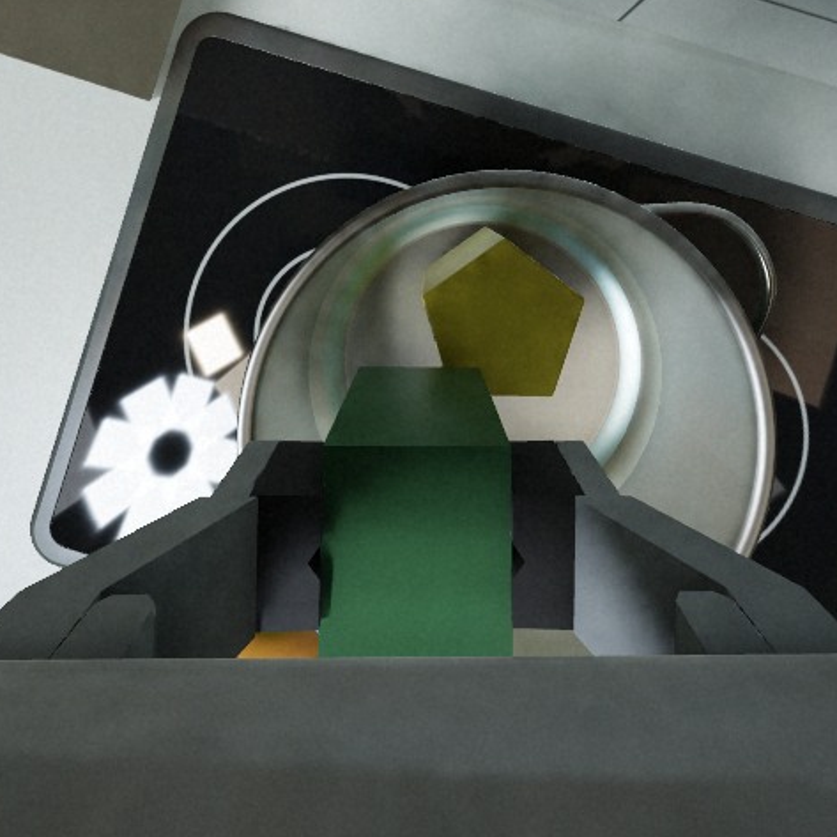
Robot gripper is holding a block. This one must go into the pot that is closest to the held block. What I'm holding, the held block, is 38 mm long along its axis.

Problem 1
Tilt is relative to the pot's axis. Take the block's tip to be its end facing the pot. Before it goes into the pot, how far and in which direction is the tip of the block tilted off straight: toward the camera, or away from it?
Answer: 4° away from the camera
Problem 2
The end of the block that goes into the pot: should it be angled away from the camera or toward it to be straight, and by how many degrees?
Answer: Toward the camera, 4°
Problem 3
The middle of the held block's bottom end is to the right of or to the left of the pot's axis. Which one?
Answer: left
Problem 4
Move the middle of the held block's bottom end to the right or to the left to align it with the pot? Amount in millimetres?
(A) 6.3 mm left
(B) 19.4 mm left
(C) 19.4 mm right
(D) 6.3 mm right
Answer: C
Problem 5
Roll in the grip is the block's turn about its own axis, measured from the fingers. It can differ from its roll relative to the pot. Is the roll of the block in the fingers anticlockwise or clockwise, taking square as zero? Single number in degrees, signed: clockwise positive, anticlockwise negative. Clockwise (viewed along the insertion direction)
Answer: 0
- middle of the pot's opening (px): (506, 441)
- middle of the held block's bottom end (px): (418, 456)
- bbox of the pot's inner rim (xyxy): [249, 183, 764, 699]
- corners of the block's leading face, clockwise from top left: (359, 366), (479, 367), (480, 548), (356, 547)
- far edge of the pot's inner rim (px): (542, 697)
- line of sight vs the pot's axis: 29°
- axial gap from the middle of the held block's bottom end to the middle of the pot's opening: 4.1 mm
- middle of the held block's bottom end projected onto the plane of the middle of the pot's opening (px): (419, 446)
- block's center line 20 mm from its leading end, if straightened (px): (416, 520)
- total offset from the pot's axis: 19.5 mm
